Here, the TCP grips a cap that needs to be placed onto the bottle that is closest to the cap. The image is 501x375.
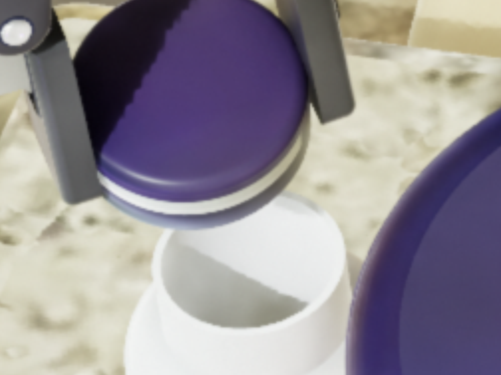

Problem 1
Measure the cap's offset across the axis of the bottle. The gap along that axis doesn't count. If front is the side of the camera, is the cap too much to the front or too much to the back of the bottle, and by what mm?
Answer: Too much to the back, 2.6 mm.
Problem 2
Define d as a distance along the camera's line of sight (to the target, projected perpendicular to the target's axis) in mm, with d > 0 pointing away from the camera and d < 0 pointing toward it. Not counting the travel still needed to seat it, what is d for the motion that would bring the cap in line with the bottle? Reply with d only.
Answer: -2.6
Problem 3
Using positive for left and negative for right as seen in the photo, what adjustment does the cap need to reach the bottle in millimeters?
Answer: -5.3 mm
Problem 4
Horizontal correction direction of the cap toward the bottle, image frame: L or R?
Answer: R
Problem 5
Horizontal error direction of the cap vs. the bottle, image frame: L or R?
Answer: L
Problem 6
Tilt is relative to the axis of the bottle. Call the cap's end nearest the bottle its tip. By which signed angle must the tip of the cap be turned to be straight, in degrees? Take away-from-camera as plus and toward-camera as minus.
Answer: -14°
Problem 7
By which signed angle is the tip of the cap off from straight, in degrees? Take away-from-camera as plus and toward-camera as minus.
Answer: +14°
